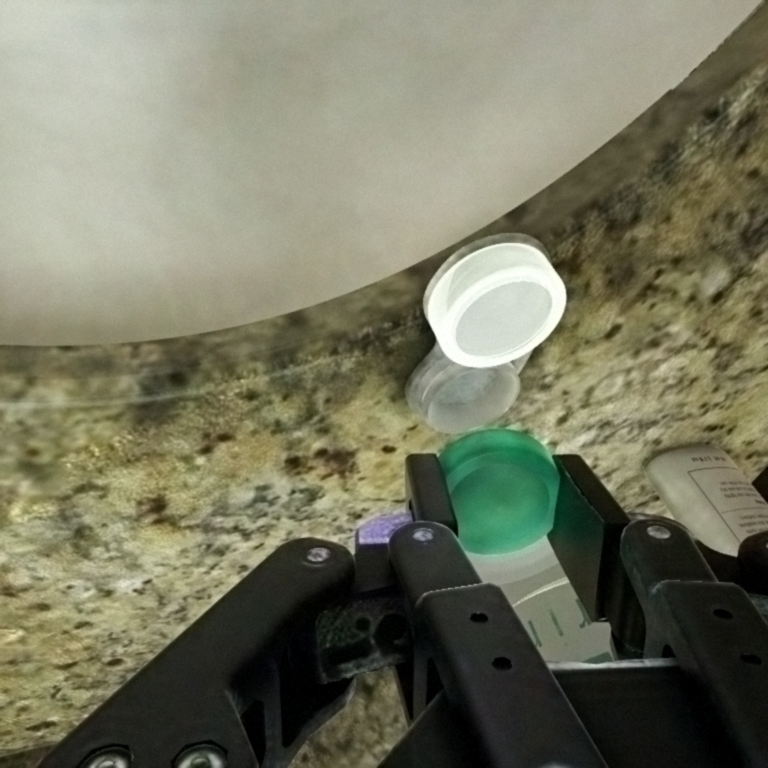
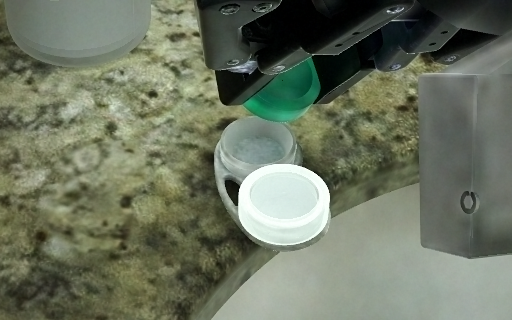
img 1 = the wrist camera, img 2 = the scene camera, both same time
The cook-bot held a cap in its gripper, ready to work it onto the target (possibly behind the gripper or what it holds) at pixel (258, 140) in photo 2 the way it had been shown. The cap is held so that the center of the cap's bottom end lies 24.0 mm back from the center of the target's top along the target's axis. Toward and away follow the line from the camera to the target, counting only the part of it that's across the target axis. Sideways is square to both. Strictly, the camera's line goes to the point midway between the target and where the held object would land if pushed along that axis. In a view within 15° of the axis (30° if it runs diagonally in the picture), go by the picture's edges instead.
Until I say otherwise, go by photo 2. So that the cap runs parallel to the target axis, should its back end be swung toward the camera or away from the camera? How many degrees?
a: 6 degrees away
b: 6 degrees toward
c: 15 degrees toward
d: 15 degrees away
d
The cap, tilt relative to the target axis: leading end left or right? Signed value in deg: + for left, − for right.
21
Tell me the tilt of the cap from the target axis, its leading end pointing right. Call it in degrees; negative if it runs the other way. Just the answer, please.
-21
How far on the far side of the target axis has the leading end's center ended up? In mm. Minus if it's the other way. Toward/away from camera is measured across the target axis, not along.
2
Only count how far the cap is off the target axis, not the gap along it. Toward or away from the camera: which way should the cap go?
Toward the camera
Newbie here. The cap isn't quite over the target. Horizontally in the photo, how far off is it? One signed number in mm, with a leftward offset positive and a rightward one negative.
-4 mm
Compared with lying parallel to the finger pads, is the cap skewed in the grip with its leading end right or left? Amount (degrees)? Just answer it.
0 degrees
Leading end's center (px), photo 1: [491, 482]
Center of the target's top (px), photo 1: [473, 401]
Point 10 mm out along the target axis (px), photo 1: [487, 431]
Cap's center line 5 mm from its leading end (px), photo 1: [495, 495]
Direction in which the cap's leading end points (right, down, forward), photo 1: [-0.04, -0.47, 0.88]
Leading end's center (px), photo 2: [270, 84]
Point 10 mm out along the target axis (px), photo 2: [258, 119]
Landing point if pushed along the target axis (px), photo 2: [269, 135]
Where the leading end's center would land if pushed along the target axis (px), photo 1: [456, 407]
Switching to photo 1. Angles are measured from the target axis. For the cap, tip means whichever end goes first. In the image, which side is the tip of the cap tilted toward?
Right
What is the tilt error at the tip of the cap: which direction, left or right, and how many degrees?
Right, 5°
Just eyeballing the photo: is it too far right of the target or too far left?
It's too far left.
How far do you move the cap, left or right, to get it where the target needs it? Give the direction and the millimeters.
4 mm right
